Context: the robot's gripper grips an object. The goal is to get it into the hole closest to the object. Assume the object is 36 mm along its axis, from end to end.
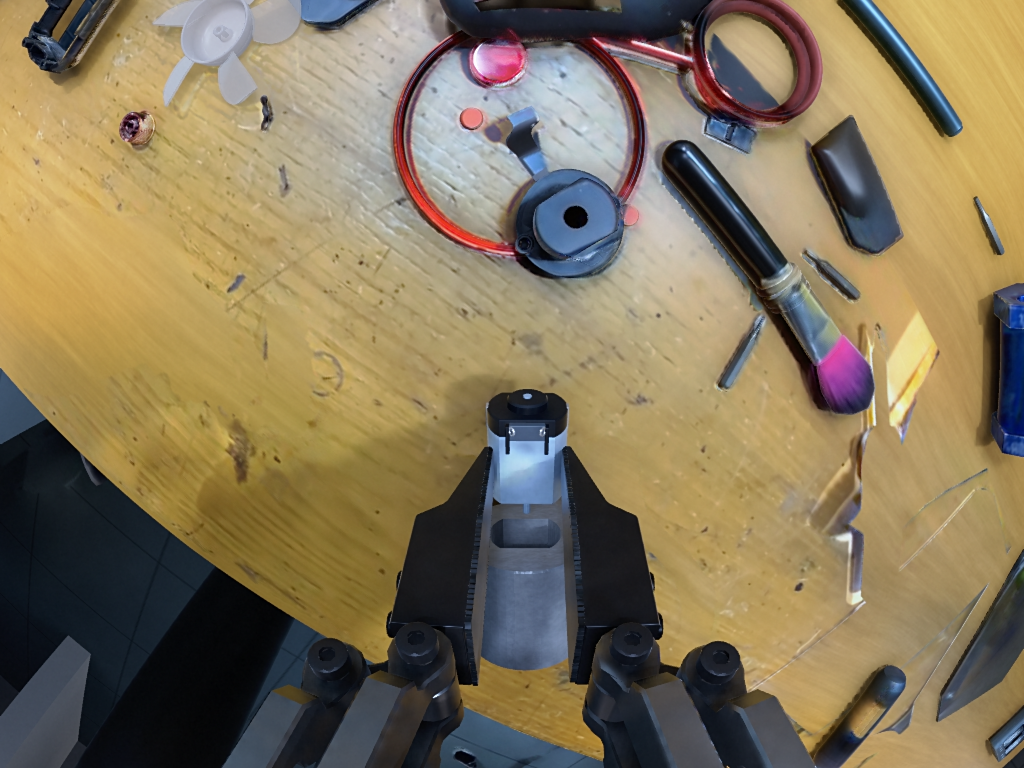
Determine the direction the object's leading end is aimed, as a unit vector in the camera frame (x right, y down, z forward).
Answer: [0.01, 0.90, 0.43]
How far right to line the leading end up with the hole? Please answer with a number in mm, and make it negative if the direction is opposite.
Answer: -0.4
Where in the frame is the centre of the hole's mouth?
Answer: (525, 532)
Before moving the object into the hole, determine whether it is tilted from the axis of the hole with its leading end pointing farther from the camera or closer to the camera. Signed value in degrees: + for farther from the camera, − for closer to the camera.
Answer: 8
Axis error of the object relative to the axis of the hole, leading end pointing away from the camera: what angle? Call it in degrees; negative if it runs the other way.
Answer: 8
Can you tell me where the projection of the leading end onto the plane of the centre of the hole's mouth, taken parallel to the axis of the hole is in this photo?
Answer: (526, 538)
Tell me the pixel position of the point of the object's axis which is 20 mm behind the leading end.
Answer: (527, 451)
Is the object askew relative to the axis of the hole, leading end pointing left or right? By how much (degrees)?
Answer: 1 deg left
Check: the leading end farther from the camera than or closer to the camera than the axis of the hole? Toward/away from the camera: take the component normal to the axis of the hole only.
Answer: closer
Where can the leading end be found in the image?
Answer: (526, 512)
